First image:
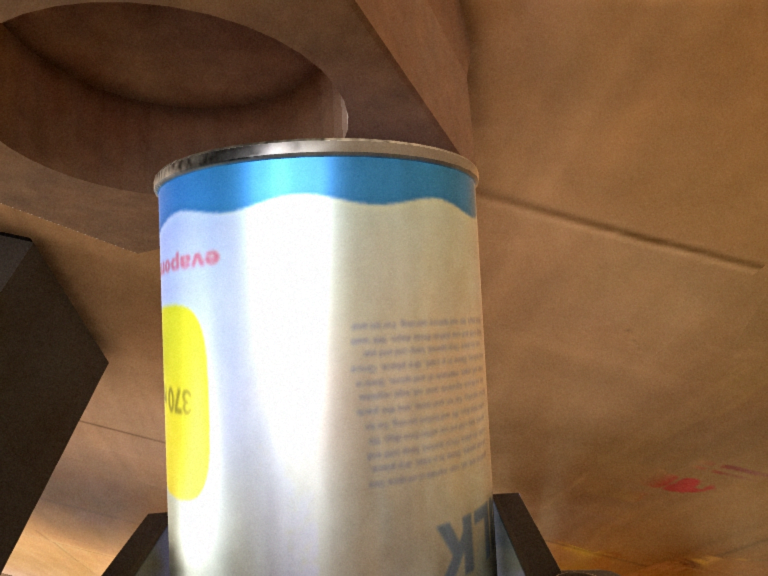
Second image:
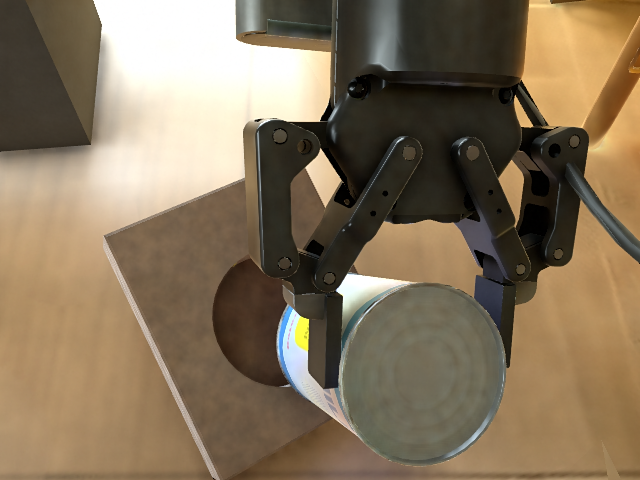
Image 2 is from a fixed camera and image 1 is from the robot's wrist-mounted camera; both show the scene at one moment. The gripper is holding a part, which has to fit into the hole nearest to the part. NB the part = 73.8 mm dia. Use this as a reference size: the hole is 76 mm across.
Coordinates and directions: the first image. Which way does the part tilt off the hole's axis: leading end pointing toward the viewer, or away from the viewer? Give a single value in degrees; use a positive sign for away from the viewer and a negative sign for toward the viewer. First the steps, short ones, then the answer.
If it were straight, the part would be seen about 65° from end-on
It's seen about 77° from end-on
Its back end leans 77 - 65 = 12° away from the viewer, so its leading end points toward the viewer
So: -12
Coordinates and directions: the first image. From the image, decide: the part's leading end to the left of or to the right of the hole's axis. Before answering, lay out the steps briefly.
Leading end at (320, 183), hole at (170, 125)
Gap along the axis ≈ 7.9 mm
Pushed straight in, it lands at (319, 152)
Its miss has a component of 148.3 px to the right
Scale that way ≈ 4.51 px/mm
Offset = 148.3 / 4.51 = 32.9 mm
So: Right
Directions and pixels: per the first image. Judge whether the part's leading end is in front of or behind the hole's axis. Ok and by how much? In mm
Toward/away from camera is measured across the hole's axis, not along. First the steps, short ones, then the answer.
The first image: leading end at (320, 183), hole at (170, 125)
The second image: leading end at (342, 340), hole at (282, 315)
Let g be the gap along the axis, d the offset away from the first image's camera, and s the offset to the right in the first image
s ≈ 32.9 mm
In the first image it looks 9.5 mm out along the axis: 0.87 g + 0.48 d - 0.06 s = 9.5
In the second image it looks 25.1 mm across the axis (down is positive): 0.86 d + 0.51 s = 25.1
Solving: g = 7.9 mm, d = 9.7 mm
So: 9.7 mm behind
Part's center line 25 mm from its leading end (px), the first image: (324, 288)
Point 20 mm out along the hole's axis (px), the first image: (167, 212)
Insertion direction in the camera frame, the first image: [-0.06, -0.96, 0.26]
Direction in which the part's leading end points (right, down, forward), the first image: [-0.05, -1.00, 0.05]
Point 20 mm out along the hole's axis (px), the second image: (292, 311)
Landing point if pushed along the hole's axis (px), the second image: (337, 341)
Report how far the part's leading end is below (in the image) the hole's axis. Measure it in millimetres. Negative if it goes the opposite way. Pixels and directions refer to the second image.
22.4
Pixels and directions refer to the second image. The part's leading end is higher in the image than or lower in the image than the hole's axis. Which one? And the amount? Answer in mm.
22.4 mm lower
